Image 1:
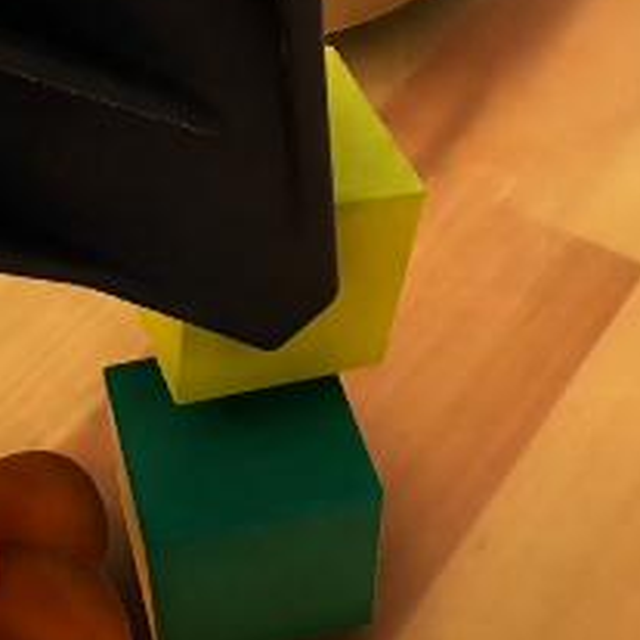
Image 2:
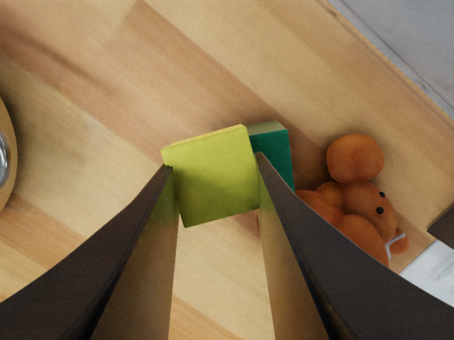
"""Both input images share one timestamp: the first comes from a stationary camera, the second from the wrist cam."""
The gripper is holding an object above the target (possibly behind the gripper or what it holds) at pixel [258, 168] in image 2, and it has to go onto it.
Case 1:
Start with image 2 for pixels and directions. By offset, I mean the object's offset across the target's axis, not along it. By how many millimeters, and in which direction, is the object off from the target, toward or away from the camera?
5 mm toward the camera
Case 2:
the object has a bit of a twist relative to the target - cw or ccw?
ccw
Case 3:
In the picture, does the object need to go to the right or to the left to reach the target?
It needs to go to the right.
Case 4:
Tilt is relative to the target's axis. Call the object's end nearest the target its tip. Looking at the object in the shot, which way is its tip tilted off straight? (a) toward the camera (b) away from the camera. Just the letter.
b
